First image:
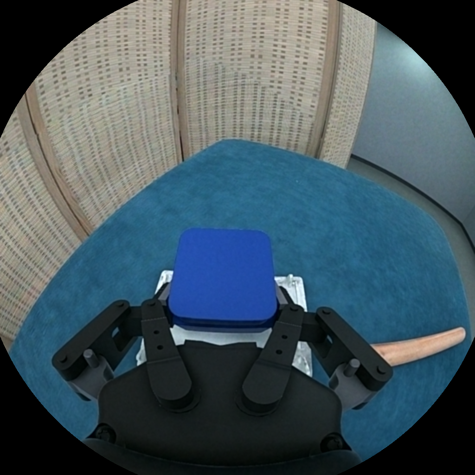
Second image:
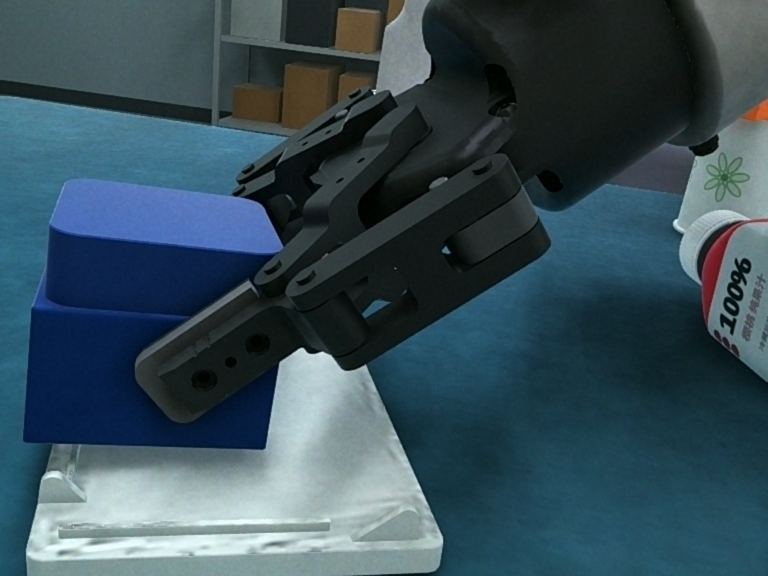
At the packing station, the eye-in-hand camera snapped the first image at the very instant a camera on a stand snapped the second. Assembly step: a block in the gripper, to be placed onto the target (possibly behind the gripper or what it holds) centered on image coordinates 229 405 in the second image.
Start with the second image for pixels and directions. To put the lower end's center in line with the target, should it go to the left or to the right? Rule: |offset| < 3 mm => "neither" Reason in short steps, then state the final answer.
Lower end at (149, 392), target at (229, 405)
Gap along the axis ≈ 6.8 mm
Pushed straight on, it lands at (149, 412)
Its miss has a component of 80.2 px to the left
Scale that way ≈ 3.27 px/mm
Offset = 80.2 / 3.27 = 24.5 mm
So: Right

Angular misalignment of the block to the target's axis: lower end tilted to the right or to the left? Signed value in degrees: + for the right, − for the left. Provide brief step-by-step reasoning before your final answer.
Lower end at (149, 392)
50 mm back along its center line: (166, 237)
If it were straight, that would be at (149, 237)
The difference has a component of 16.7 px to the right
At about 3.63 px/mm, that's 16.7 / 3.63 = 4.6 mm
Its upper end leans asin(4.6 / 50) = 5° that way, so its lower end points to the left
So: -5

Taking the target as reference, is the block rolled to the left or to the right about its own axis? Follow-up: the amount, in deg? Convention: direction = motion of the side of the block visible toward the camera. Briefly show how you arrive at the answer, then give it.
Across its lower end, its midline runs from (36, 387) to (253, 397)
Matched to the target, that would run from (37, 385) to (253, 399)
So it's rolled about 2° to the right
So: 2° right

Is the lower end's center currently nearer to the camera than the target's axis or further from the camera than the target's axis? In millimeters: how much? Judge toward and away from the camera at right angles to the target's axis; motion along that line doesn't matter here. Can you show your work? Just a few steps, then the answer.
The second image: lower end at (149, 392), target at (229, 405)
The first image: lower end at (224, 296), target at (226, 325)
Let g be the gap along the axis, d the offset away from the second image's camera, and s the offset to the right in the second image
s ≈ -24.6 mm
In the second image it looks 3.3 mm out along the axis: 0.87 g + 0.49 d + 0.03 s = 3.3
In the first image it looks 0.0 mm across the axis (right is positive): 0.99 d - 0.16 s = 0.0
Solving: g = 6.9 mm, d = -4.0 mm
So: 4.0 mm nearer

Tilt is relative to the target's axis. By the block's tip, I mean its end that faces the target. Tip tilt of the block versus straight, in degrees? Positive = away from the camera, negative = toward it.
-2°

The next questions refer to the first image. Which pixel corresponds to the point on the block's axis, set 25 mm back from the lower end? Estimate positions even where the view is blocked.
(223, 287)

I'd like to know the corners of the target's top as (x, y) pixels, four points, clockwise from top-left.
(159, 268), (302, 276), (313, 379), (136, 368)

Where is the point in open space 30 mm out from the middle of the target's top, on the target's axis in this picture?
(225, 316)

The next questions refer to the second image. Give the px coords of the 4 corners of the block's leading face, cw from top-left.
(48, 342), (242, 355), (266, 450), (21, 443)

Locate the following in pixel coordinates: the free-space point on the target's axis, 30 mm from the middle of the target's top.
(233, 319)

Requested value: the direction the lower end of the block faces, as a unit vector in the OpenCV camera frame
[-0.19, 0.93, 0.31]

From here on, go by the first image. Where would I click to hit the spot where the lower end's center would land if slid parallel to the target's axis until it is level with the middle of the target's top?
(224, 299)
